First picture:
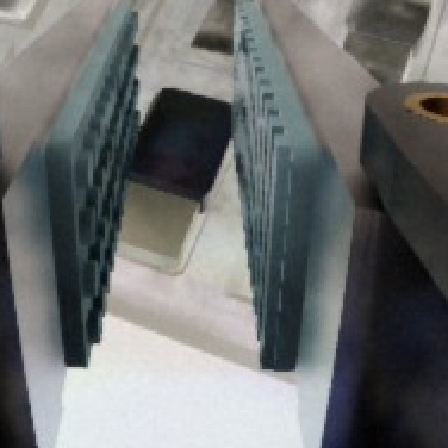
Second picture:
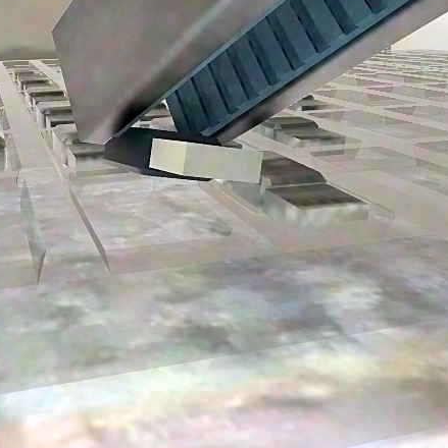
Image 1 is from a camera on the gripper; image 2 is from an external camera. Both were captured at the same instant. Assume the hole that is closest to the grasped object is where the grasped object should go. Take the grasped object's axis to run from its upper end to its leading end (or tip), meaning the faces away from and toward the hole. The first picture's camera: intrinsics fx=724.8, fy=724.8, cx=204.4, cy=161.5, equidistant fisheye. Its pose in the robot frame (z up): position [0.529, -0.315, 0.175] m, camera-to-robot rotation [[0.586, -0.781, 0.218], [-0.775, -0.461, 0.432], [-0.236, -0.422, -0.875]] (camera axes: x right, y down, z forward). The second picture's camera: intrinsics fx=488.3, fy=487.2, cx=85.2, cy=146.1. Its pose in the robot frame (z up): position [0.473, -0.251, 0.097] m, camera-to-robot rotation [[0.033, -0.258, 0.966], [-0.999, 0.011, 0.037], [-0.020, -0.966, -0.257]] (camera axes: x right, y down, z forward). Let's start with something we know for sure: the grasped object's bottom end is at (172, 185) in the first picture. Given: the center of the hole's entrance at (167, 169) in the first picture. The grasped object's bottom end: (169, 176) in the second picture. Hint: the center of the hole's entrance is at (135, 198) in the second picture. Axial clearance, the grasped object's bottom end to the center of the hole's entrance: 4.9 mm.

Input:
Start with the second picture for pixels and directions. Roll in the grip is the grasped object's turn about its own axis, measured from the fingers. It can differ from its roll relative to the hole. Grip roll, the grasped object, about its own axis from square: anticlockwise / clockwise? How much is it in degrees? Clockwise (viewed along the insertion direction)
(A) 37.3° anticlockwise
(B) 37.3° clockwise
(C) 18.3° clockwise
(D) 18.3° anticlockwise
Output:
C
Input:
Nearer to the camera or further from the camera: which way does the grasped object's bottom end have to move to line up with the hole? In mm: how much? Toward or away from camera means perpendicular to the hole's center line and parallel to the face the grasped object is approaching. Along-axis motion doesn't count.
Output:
Further, 2.4 mm
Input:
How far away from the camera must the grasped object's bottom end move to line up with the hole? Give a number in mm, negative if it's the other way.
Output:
2.4
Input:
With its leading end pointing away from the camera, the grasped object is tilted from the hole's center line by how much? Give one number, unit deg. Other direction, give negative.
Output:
-14.2
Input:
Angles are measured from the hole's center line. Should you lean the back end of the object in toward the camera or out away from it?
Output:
toward
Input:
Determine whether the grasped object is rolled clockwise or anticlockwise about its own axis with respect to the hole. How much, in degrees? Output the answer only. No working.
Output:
Anticlockwise, 5.6°
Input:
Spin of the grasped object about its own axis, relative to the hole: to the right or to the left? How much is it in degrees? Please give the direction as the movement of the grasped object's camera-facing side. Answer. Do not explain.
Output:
Right, 5.6°
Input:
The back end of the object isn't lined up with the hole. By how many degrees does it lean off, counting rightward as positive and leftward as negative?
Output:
+6.5°
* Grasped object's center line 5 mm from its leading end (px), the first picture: (171, 169)
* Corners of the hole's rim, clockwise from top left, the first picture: (158, 74), (255, 97), (178, 278), (78, 241)
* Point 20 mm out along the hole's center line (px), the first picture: (129, 113)
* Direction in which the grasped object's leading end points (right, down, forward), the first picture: [-0.01, 0.52, 0.85]
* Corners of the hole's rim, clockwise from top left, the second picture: (62, 173), (155, 165), (238, 234), (104, 250)
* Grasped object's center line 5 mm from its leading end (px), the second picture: (173, 145)
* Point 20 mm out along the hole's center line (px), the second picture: (136, 81)
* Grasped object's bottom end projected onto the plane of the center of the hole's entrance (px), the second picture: (168, 204)
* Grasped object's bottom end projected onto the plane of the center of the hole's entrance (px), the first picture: (180, 197)
